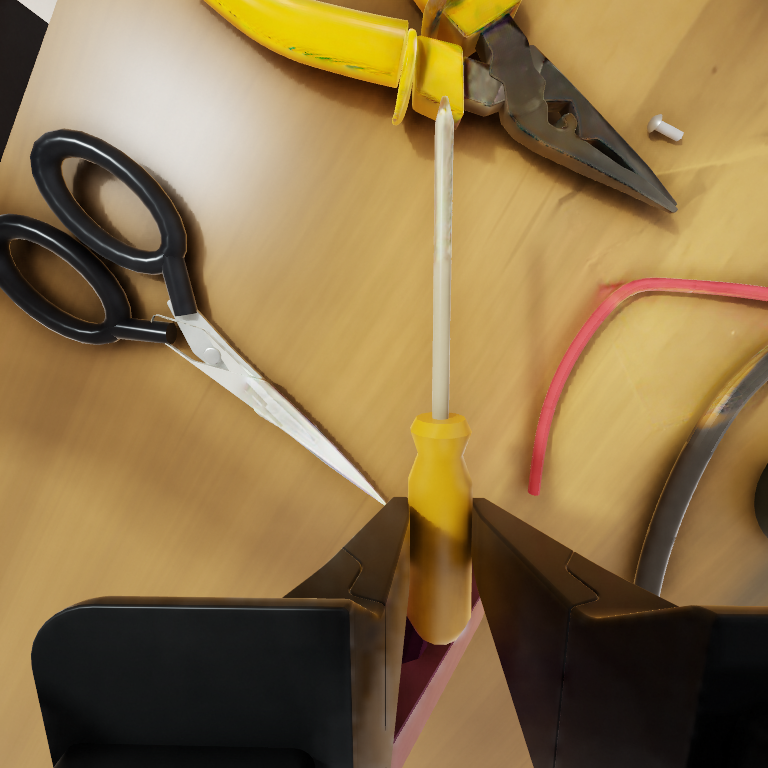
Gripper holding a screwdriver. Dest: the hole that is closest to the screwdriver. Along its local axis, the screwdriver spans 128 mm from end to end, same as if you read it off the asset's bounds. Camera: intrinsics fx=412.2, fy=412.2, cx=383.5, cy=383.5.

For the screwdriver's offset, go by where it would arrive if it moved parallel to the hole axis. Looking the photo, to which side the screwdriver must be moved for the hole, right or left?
Left
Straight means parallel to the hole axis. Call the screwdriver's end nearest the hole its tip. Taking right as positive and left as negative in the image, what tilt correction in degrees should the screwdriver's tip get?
-13°
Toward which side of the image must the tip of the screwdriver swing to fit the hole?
Left
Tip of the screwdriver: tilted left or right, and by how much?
Right by 13°
